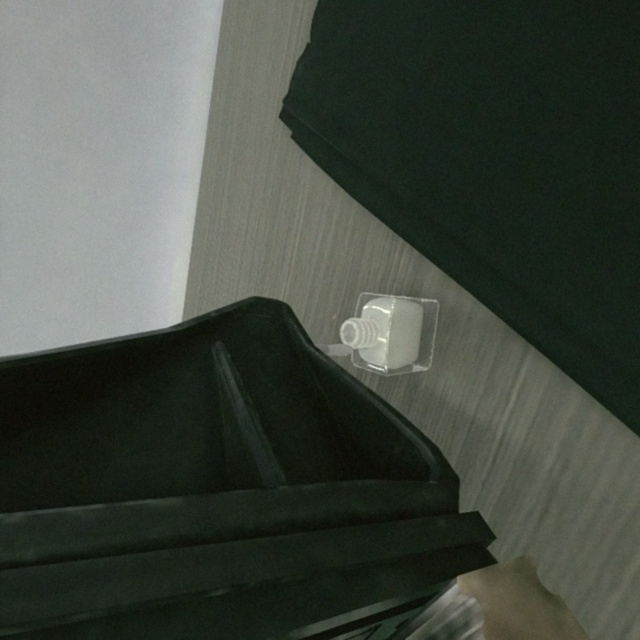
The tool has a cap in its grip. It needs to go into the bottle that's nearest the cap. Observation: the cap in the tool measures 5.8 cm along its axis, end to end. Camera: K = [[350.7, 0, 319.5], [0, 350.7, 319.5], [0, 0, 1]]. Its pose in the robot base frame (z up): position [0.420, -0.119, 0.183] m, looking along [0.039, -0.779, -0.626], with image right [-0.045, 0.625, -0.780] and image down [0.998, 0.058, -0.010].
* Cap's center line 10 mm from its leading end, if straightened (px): [331, 350]
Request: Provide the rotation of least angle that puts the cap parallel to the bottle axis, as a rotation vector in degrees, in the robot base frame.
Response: [-4, 1, 0]
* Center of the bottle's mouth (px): [348, 333]
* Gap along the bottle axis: 0.8 mm
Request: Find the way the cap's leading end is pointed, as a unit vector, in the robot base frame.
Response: [0.01, 0.08, -1.00]
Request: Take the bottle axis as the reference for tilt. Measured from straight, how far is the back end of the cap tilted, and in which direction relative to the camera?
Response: 4°, away from the camera
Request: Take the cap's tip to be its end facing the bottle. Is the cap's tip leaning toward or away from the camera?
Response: It's leaning toward the camera.
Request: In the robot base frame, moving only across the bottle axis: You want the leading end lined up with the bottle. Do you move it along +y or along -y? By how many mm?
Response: -y, 2.7 mm
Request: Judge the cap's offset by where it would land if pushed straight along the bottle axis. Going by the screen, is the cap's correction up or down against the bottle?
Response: The correction is up on the screen.
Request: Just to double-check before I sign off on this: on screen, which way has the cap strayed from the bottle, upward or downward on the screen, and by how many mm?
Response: Downward, 6.2 mm
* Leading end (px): [351, 349]
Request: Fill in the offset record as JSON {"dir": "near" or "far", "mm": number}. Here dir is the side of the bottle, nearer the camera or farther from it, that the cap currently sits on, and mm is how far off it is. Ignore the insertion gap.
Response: {"dir": "near", "mm": 1.9}
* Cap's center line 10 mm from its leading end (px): [329, 350]
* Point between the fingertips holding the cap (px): [218, 335]
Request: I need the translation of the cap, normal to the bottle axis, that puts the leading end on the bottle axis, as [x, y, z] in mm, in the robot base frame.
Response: [-5.9, -2.7, 0.0]
